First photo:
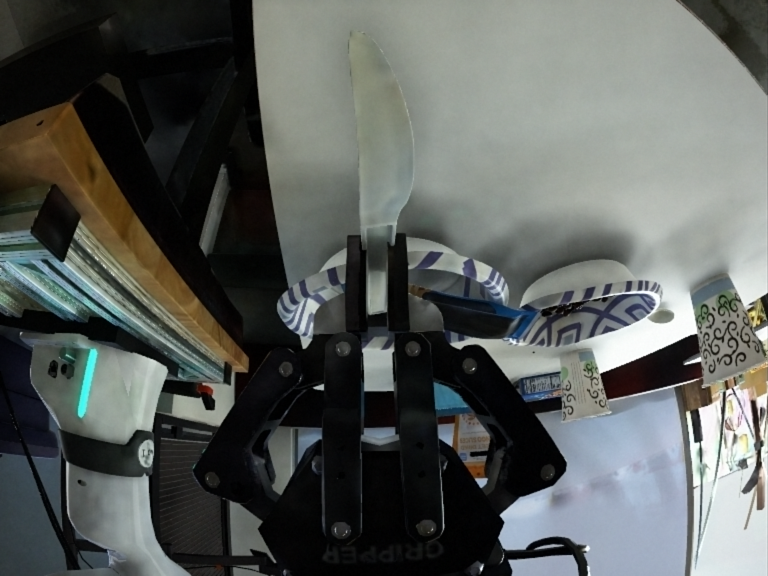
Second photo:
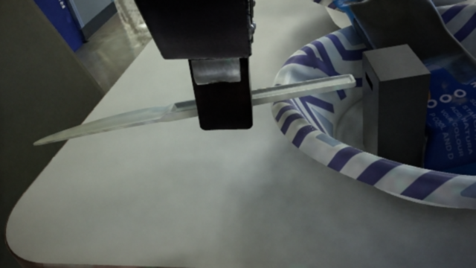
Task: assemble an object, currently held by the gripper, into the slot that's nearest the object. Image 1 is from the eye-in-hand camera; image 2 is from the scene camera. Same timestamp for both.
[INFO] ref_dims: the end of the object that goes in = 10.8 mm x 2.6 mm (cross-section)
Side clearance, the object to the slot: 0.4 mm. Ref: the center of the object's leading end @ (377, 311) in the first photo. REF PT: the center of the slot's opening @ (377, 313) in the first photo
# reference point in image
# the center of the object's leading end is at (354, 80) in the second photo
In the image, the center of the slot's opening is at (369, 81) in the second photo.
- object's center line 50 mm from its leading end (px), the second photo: (233, 102)

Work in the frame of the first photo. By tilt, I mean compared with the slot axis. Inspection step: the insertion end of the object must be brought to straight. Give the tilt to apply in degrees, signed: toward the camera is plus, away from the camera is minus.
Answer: -2°

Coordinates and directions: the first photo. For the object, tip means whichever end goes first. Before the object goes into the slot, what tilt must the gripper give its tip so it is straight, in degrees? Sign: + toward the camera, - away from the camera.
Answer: -2°
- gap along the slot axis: 5.9 mm
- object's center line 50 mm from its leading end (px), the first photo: (377, 261)
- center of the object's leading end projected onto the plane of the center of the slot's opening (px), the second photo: (368, 77)

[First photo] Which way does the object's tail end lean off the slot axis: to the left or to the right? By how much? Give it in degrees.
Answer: right, 1 degree

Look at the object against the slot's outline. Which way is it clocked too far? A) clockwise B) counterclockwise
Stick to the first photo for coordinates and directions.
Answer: B

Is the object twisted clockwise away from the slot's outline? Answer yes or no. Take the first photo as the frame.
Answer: No
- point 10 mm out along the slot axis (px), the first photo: (377, 306)
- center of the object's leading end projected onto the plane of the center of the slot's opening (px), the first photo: (377, 315)
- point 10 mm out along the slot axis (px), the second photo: (343, 85)

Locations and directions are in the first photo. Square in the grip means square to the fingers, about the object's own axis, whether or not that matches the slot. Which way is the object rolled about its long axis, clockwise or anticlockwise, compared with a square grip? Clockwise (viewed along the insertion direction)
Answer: anticlockwise

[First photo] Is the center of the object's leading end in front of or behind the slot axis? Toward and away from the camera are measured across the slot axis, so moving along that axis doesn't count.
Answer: in front

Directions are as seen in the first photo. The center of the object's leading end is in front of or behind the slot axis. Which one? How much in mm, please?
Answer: in front, 1.6 mm
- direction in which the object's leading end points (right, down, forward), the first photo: [-0.01, 0.46, 0.89]
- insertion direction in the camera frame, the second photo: [0.98, -0.15, -0.12]

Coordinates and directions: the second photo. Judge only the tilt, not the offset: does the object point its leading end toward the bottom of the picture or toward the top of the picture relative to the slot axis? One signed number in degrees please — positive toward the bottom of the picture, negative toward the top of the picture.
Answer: -1
